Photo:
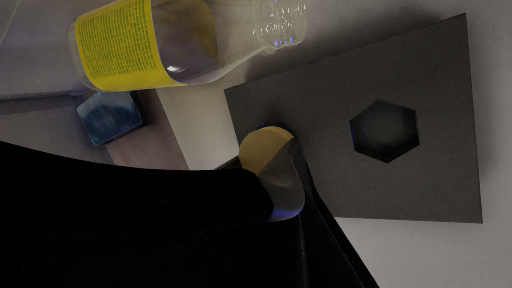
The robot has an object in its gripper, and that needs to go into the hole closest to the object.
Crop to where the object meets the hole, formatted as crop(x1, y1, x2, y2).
crop(230, 80, 340, 190)
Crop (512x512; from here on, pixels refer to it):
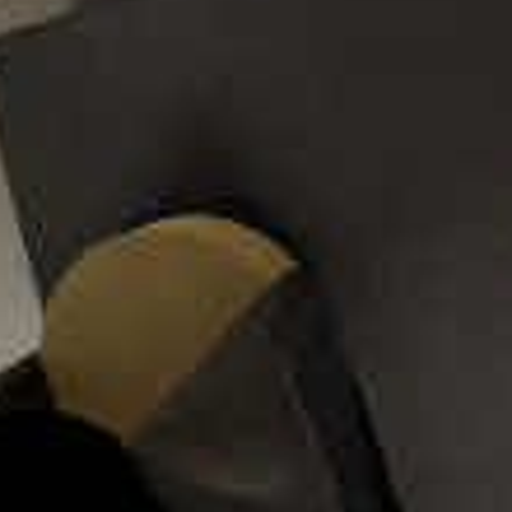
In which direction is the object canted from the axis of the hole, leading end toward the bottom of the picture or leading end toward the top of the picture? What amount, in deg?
down, 7°
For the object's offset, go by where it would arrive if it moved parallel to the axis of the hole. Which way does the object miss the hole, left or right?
right
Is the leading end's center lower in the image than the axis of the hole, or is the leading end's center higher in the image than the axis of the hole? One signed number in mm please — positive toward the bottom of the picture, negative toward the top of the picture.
0
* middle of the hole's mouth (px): (207, 308)
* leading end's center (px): (199, 342)
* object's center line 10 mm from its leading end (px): (173, 361)
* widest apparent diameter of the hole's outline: 244 px
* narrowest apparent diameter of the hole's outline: 212 px
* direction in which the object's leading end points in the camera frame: [0.36, -0.18, 0.91]
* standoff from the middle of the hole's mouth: 12 mm
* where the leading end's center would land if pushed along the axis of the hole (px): (237, 314)
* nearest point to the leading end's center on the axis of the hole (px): (168, 336)
